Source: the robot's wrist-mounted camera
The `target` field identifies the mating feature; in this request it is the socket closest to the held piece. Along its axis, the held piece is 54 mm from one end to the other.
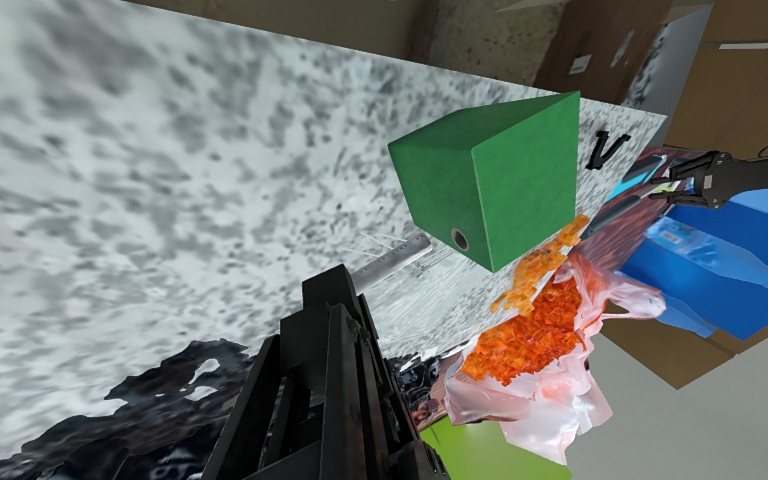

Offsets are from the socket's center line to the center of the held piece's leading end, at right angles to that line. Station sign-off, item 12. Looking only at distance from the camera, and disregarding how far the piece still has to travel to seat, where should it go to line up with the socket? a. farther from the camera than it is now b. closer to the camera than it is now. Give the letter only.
a

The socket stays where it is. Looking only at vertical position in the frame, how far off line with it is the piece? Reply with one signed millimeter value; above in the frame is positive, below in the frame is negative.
+6 mm
